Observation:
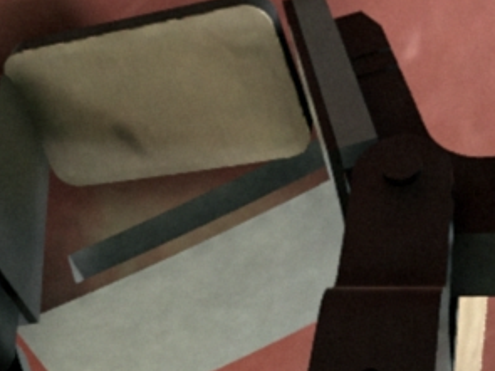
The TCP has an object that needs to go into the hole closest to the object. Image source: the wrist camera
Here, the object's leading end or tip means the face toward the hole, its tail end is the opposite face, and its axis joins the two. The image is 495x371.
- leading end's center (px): (184, 164)
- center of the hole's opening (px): (204, 208)
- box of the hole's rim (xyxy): [67, 134, 343, 283]
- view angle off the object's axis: 57.7°
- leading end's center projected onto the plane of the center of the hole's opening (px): (192, 183)
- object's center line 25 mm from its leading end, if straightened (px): (136, 54)
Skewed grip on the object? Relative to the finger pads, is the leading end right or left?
right
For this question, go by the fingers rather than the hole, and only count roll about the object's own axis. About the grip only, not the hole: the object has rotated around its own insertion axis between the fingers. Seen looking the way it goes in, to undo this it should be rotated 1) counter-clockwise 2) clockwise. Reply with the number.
1
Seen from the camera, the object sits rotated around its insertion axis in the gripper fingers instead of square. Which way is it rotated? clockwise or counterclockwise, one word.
clockwise
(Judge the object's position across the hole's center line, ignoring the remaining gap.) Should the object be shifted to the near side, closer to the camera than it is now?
Yes
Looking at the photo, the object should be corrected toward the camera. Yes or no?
Yes
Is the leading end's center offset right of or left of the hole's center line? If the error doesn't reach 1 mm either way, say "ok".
ok
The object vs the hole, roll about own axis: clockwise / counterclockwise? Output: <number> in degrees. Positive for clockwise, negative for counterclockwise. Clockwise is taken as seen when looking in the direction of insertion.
29.4
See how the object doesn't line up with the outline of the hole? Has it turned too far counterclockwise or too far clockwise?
clockwise
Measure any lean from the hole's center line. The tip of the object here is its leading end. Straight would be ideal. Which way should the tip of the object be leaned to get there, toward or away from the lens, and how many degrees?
Away from the lens, 9.0°
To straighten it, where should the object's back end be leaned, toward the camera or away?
It should be leaned toward the camera.
